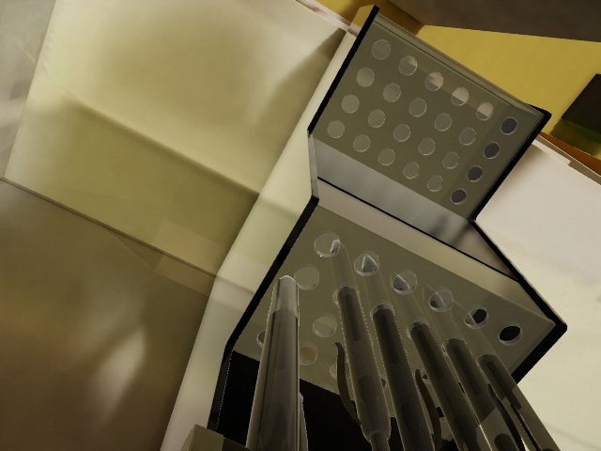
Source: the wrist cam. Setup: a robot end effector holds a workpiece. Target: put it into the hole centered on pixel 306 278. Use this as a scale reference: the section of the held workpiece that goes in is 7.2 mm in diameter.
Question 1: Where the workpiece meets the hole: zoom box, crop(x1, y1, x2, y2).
crop(230, 230, 340, 340)
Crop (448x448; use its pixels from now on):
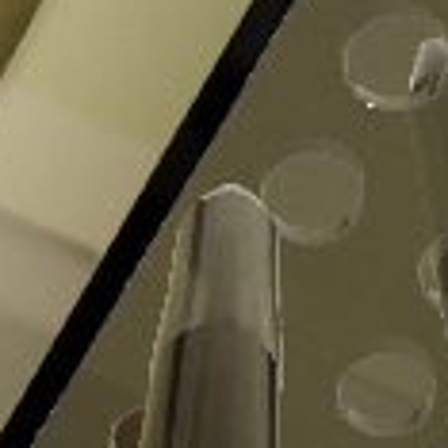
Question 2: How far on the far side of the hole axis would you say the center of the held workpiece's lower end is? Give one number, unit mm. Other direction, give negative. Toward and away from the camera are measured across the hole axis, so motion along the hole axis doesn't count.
-2.2
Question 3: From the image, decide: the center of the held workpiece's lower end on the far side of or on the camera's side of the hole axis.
Camera's side
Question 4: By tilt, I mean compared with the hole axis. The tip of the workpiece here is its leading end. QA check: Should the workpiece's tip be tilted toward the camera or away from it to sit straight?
The tip should be tilted 15° toward the camera.
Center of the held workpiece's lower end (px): (231, 197)
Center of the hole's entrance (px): (312, 198)
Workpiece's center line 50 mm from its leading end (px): (217, 363)
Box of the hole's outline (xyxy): [264, 156, 361, 240]
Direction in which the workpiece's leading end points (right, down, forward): [0.00, -0.17, 0.99]
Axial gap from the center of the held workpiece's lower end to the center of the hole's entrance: 4.0 mm
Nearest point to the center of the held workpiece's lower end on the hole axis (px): (312, 217)
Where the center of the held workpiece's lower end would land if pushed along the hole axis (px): (233, 179)
